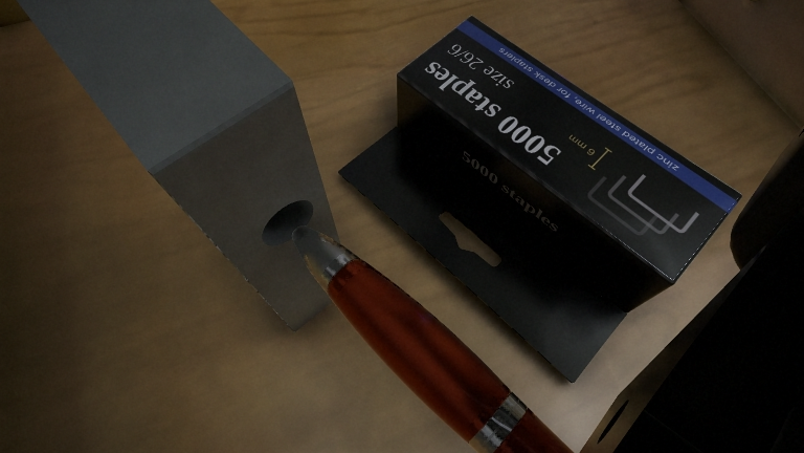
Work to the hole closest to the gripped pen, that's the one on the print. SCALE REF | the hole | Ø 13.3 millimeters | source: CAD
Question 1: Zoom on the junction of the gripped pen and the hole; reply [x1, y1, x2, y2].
[190, 120, 450, 380]
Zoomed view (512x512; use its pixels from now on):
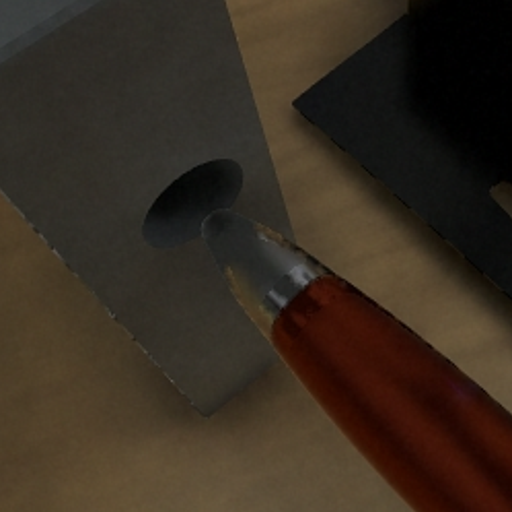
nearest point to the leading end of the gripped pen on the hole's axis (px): (209, 221)
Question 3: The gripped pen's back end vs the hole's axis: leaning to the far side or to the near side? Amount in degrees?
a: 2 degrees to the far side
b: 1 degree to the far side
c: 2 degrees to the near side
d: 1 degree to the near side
c
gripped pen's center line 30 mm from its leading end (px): (408, 409)
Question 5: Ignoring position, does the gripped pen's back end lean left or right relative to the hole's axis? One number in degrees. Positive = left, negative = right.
-4
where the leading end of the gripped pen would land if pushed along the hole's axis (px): (198, 203)
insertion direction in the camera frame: [-0.67, -0.67, 0.33]
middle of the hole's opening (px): (194, 204)
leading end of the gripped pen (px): (213, 220)
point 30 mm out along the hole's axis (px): (371, 408)
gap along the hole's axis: 2.7 mm
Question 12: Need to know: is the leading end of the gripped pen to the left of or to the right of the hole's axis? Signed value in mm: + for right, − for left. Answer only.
0.4
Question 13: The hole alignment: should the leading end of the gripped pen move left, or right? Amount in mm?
left, 0.4 mm
